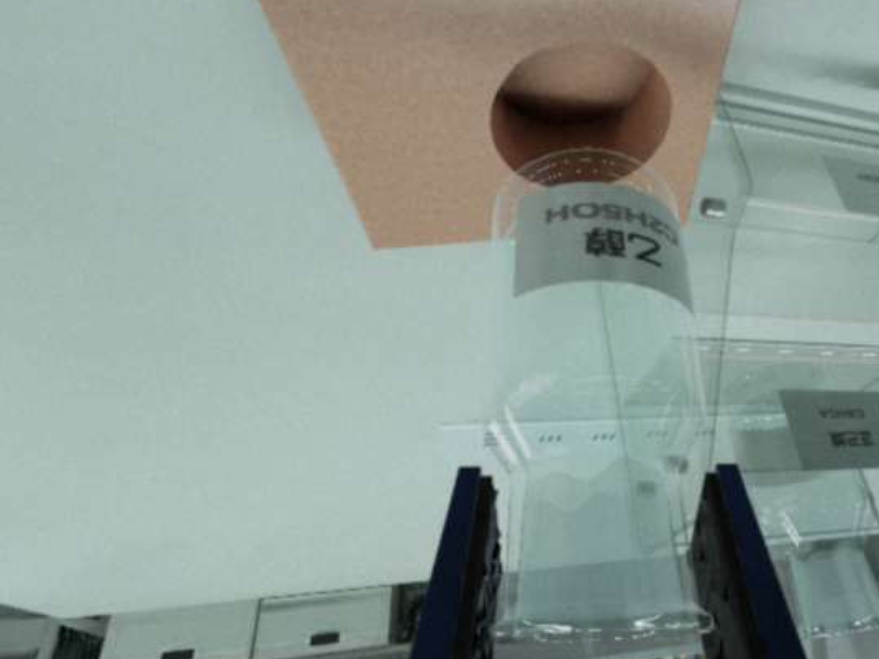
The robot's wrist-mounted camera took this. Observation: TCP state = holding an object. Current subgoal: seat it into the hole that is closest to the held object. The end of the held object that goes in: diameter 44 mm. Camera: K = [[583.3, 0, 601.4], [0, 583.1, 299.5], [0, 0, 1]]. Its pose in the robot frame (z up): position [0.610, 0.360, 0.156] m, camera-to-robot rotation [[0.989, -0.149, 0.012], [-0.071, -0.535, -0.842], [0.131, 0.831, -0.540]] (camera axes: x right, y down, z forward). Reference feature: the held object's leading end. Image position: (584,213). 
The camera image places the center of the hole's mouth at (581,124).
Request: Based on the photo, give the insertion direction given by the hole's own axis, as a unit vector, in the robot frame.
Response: [0.00, 0.00, -1.00]
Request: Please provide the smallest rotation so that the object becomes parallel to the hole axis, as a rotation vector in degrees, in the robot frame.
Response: [0, 5, 0]
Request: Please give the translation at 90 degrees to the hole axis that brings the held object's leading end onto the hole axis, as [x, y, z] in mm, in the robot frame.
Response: [2.5, 9.5, 0.0]
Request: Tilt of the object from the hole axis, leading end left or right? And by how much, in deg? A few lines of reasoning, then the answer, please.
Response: Leading end at (584,213)
50 mm back along its center line: (592,408)
If it were straight, that would be at (614,405)
The difference has a component of 22.6 px left
At about 5.1 px/mm, that's 22.6 / 5.1 = 4.4 mm
Its tail end leans asin(4.4 / 50) = 5° that way, so its leading end points right
Answer: 5° right
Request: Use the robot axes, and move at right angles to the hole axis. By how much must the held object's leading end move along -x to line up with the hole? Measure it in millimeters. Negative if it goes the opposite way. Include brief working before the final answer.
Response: Move right ≈ 2.6 mm, along [1.00, 0.02, 0.00]
Move farther from the camera ≈ -9.5 mm, along [0.02, -1.00, 0.00]
x: 2.6 × 1.0 + -9.5 × 0.02 = 2.4 mm
Answer: -2.4
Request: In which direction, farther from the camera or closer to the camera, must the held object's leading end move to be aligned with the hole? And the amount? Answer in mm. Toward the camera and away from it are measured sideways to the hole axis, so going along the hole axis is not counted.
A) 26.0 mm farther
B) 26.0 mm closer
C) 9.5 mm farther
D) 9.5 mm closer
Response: D
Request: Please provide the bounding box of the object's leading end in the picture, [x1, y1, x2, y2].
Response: [495, 145, 675, 265]
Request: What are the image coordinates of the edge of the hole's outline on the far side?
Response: (591,188)
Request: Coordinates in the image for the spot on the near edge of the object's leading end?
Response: (573,145)
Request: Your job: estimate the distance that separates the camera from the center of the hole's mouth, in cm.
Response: 15.1 cm
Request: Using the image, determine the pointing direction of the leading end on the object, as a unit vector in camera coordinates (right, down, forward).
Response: [-0.04, -0.84, 0.53]
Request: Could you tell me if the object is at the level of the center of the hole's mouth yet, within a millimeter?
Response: no
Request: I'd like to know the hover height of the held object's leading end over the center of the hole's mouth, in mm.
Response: 20.4
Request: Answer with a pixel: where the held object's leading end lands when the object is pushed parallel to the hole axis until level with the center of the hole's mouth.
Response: (575,154)
